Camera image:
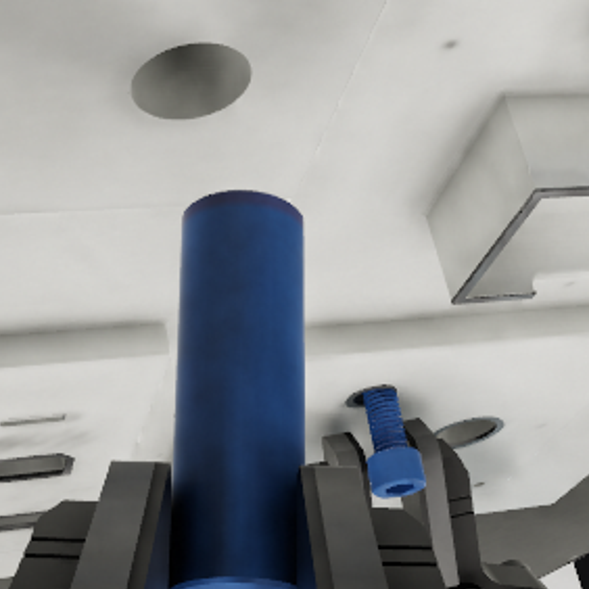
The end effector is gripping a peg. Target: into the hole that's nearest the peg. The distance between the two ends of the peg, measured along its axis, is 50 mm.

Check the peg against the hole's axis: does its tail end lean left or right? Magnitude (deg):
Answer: left, 13°
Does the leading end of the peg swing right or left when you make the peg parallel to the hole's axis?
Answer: left
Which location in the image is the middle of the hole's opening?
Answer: (191, 83)
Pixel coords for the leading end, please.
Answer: (243, 219)
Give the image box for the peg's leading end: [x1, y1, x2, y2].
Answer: [181, 187, 304, 248]
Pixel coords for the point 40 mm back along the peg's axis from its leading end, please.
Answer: (236, 513)
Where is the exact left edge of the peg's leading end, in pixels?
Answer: (182, 221)
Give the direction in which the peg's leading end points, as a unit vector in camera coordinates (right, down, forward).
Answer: [0.00, -0.92, 0.40]
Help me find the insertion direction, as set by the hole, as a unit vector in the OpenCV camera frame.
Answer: [-0.22, -0.89, 0.40]
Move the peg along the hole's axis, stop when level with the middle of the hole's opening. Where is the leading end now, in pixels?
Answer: (209, 79)
